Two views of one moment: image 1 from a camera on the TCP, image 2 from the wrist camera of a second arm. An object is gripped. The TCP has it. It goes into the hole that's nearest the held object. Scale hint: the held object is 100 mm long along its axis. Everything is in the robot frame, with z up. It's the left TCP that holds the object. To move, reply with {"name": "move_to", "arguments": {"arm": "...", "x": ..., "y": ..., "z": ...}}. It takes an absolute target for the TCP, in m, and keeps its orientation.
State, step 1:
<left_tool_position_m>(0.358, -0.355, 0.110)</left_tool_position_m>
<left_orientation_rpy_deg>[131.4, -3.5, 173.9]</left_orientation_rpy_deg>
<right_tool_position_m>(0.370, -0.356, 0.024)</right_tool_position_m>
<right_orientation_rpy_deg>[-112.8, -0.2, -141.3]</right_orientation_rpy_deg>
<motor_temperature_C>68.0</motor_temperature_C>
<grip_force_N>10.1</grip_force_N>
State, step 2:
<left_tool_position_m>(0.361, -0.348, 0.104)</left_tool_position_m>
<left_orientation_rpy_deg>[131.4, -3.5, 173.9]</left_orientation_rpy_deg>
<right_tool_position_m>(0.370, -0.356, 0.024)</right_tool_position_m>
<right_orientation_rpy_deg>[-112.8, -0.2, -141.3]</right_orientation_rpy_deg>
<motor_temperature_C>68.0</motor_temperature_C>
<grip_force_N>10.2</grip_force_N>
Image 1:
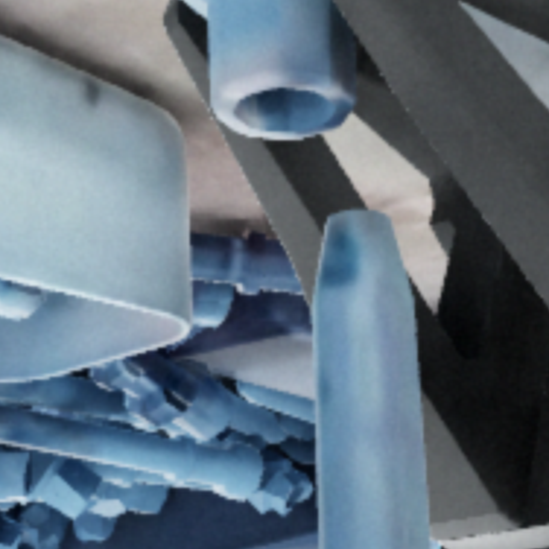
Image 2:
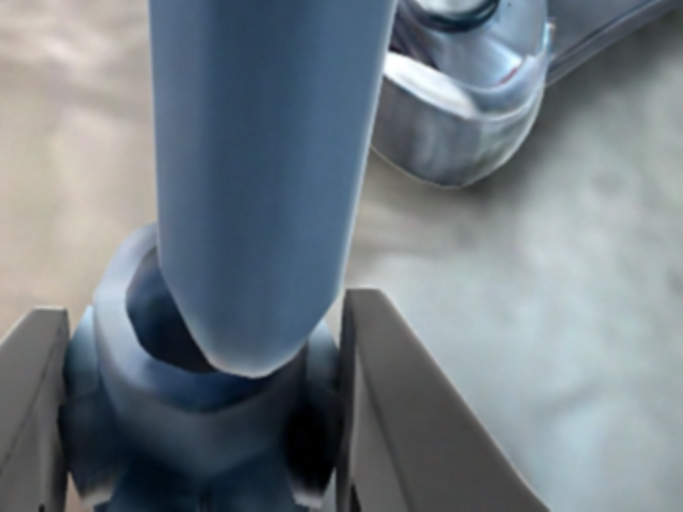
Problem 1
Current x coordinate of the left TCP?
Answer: 0.361 m
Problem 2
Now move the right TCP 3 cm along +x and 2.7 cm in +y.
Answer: {"name": "move_to", "arguments": {"arm": "right", "x": 0.400, "y": -0.329, "z": 0.024}}
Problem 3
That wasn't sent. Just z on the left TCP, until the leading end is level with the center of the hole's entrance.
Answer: {"name": "move_to", "arguments": {"arm": "left", "x": 0.361, "y": -0.348, "z": 0.092}}
